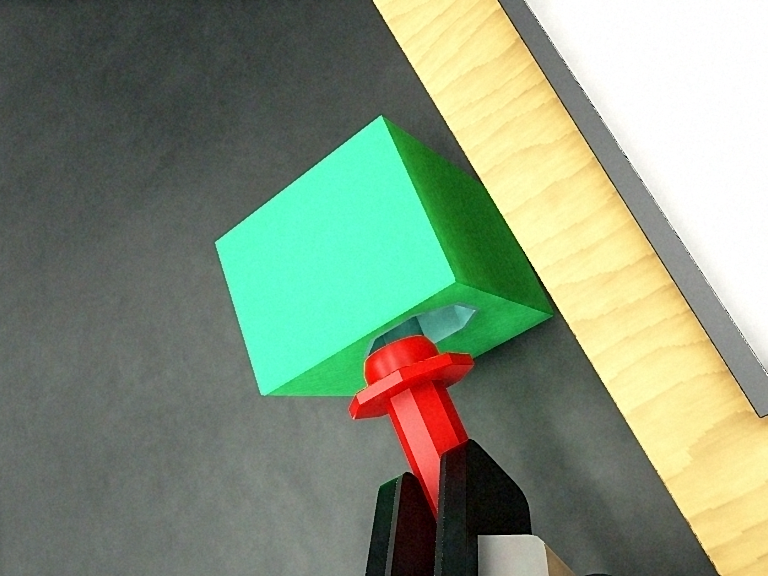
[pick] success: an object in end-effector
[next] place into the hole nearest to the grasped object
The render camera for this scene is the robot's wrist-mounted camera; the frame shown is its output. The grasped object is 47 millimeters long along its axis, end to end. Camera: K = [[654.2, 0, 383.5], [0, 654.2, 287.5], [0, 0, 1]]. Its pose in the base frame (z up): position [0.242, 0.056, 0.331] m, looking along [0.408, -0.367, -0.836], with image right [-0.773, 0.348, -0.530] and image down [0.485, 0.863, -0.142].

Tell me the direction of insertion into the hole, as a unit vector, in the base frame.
[0.00, -1.00, 0.00]
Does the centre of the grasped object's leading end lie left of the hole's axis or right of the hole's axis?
Left
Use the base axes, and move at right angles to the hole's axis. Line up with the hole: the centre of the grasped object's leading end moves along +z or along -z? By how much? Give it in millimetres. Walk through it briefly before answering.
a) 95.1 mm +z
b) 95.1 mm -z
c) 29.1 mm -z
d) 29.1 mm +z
Move right ≈ 7.7 mm, along [-0.90, 0.00, -0.43]
Move farther from the camera ≈ 28.6 mm, along [0.43, 0.00, -0.90]
z: 7.7 × -0.43 + 28.6 × -0.9 = -29.1 mm
Answer: c
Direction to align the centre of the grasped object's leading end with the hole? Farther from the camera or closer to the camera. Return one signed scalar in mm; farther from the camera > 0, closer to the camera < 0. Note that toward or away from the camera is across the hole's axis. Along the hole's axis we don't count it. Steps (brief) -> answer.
Leading end at [395, 350], hole at [421, 333]
Gap along the axis ≈ 10.1 mm
Pushed straight in, it lands at [380, 312]
Its miss has a component of 34.5 px closer to the camera
Scale that way ≈ 1.21 px/mm
Offset = 34.5 / 1.21 = 28.5 mm
Answer: 28.5
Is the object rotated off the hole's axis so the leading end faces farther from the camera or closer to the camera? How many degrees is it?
Closer, 1°
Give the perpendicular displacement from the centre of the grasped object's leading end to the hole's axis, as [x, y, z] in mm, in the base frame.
[5.4, 0.0, -29.1]
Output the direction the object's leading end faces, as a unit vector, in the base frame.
[0.02, -1.00, 0.04]
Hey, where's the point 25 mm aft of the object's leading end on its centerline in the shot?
[439, 453]
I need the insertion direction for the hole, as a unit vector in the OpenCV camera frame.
[-0.35, -0.86, 0.37]
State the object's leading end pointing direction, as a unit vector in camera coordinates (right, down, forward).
[-0.38, -0.86, 0.34]
